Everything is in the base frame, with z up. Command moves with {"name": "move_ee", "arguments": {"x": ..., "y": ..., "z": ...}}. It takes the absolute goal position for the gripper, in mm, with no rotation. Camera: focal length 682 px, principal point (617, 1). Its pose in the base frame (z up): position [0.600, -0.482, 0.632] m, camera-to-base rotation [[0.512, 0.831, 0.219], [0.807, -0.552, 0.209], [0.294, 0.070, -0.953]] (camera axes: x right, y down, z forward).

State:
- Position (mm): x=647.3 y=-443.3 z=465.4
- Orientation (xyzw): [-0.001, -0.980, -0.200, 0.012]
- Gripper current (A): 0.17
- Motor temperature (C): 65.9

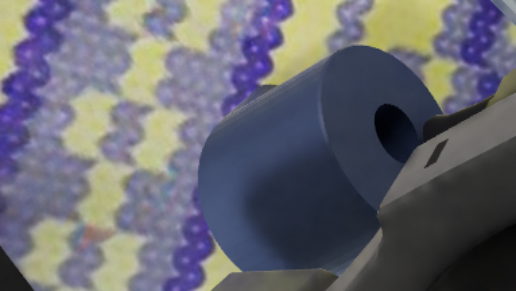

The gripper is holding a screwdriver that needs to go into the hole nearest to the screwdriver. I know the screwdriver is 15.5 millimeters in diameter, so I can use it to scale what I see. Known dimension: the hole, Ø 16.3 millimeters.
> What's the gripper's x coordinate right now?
647.3
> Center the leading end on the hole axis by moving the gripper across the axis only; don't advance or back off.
{"name": "move_ee", "arguments": {"x": 636.7, "y": -446.4, "z": 472.1}}
